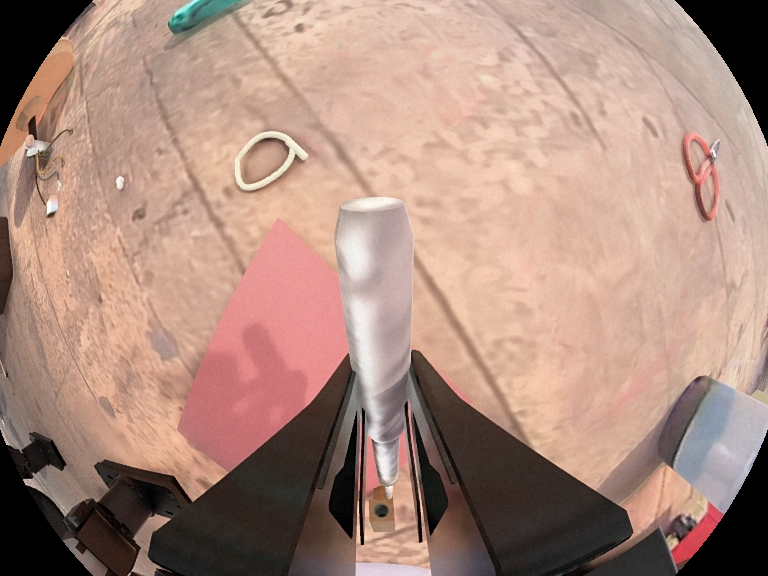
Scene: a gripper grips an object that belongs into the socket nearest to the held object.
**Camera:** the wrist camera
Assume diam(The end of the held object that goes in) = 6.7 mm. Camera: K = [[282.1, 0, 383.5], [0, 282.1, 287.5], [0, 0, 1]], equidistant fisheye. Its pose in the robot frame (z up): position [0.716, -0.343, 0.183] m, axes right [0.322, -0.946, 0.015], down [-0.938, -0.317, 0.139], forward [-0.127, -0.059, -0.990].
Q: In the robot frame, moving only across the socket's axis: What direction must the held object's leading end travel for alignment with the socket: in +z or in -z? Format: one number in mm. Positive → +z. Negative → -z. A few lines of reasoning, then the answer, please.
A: Move right ≈ -6.3 mm, along [0.39, -0.92, -0.07]
Move away from the camera ≈ -7.1 mm, along [0.33, 0.21, -0.92]
z: -6.3 × -0.07 + -7.1 × -0.92 = 7.0 mm
Final answer: 7.0
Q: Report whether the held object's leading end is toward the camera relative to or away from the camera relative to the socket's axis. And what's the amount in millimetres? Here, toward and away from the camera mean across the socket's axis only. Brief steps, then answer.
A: Leading end at [389, 496], socket at [381, 510]
Gap along the axis ≈ 11.1 mm
Pushed straight in, it lands at [389, 500]
Its miss has a component of 9.3 px away from the camera
Scale that way ≈ 1.31 px/mm
Offset = 9.3 / 1.31 = 7.1 mm
Final answer: Away, 7.1 mm
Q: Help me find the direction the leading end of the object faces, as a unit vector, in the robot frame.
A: [-0.86, -0.34, -0.38]
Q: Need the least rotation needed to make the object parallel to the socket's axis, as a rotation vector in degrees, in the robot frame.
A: [0, 0, 0]
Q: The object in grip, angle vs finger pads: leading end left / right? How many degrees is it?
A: 0 degrees
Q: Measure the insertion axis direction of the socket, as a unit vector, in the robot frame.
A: [-0.86, -0.34, -0.38]
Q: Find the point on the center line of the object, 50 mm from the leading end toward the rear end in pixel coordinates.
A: [387, 467]
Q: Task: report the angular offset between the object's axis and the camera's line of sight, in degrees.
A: 18 degrees
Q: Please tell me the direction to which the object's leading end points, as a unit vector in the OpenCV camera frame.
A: [0.03, 0.86, 0.50]
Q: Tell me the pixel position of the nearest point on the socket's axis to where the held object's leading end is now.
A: [380, 506]
